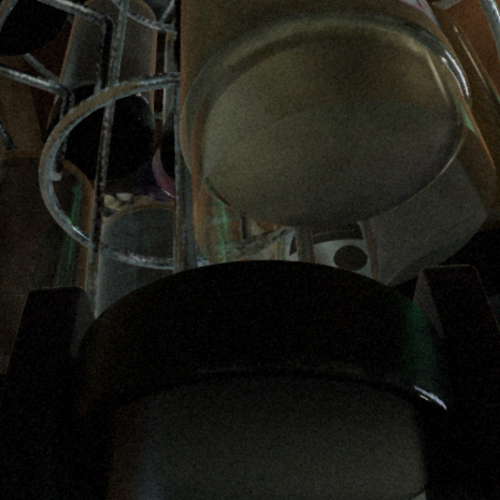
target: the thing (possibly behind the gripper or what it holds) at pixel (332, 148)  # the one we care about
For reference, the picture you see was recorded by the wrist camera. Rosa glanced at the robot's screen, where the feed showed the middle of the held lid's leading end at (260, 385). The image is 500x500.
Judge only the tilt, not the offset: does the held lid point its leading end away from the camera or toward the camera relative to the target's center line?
Away
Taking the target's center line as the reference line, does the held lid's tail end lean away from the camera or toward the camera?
Toward
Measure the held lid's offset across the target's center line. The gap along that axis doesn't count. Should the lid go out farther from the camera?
No
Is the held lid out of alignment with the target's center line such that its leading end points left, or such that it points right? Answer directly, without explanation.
Right
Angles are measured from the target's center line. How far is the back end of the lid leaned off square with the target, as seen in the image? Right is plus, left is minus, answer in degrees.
-2°
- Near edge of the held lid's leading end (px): (225, 260)
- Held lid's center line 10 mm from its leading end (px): (262, 459)
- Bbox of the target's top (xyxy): [200, 40, 457, 228]
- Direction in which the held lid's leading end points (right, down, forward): [0.00, -0.74, 0.67]
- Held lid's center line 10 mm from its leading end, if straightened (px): (267, 463)
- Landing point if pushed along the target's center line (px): (242, 192)
